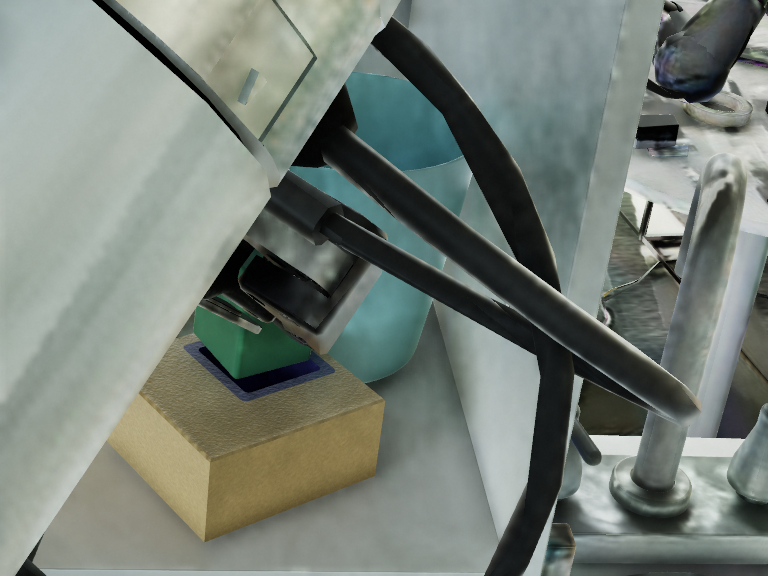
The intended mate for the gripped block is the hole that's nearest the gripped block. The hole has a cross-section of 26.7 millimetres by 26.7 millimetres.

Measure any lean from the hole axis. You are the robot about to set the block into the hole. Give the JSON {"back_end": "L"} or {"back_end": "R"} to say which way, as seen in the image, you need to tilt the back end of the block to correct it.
{"back_end": "L"}
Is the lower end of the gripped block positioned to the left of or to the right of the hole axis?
Left
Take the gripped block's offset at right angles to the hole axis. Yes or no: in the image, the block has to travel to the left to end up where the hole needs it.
No
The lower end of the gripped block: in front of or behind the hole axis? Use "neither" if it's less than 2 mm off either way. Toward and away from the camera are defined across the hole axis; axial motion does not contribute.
neither
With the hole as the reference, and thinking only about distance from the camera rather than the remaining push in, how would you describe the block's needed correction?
Closer to the camera
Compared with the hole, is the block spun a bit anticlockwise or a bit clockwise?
clockwise
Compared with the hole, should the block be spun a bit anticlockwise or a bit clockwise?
anticlockwise
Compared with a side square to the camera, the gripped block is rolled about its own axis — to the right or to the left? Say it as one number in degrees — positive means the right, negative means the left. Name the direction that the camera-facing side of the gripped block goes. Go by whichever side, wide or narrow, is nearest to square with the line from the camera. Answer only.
35
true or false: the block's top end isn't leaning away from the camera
true
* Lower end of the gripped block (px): [251, 346]
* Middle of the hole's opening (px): [259, 358]
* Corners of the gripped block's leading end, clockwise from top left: [190, 332], [266, 314], [311, 361], [234, 381]
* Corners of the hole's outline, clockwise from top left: [196, 348], [270, 326], [322, 369], [246, 393]
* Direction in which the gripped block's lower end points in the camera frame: [-0.16, 0.83, 0.54]
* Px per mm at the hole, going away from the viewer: 1.8
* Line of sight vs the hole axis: 57°
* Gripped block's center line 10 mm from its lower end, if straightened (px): [253, 317]
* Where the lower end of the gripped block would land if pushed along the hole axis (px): [250, 355]
